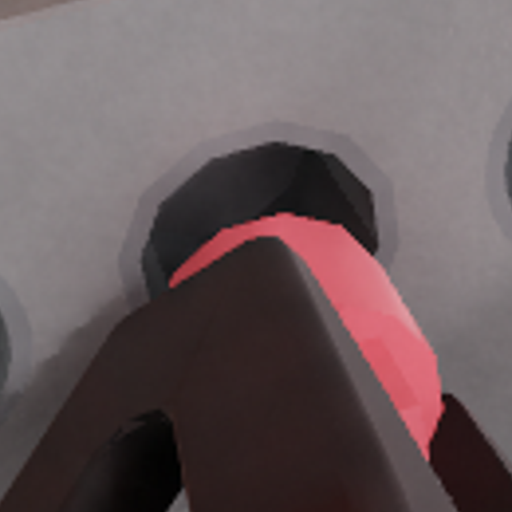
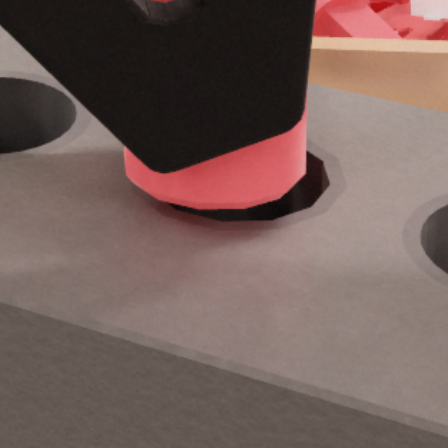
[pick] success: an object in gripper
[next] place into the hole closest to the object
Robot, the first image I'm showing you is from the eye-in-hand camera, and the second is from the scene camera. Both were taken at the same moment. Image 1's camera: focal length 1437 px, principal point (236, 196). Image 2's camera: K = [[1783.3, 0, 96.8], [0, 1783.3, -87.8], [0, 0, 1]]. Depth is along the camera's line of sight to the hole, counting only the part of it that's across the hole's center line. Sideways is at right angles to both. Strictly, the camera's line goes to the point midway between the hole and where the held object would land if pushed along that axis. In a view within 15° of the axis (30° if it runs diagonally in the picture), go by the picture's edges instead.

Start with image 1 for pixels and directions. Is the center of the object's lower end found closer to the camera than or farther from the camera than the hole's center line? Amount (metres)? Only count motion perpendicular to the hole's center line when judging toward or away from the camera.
farther, 0.004 m
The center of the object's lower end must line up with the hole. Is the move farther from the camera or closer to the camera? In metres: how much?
closer, 0.004 m
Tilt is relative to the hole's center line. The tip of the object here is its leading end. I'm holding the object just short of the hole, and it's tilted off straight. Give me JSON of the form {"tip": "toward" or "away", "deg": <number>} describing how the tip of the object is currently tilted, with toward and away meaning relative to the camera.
{"tip": "away", "deg": 5}
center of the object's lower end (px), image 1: (270, 314)
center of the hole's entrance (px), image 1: (262, 252)
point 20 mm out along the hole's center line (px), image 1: (350, 420)
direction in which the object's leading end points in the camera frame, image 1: [-0.21, -0.43, 0.88]
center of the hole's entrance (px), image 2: (236, 174)
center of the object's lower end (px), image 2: (213, 174)
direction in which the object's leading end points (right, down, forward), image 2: [0.00, 0.96, 0.28]
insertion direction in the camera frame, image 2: [0.01, 0.93, 0.36]
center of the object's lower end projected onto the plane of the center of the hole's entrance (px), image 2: (213, 192)
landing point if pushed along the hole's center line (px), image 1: (263, 300)
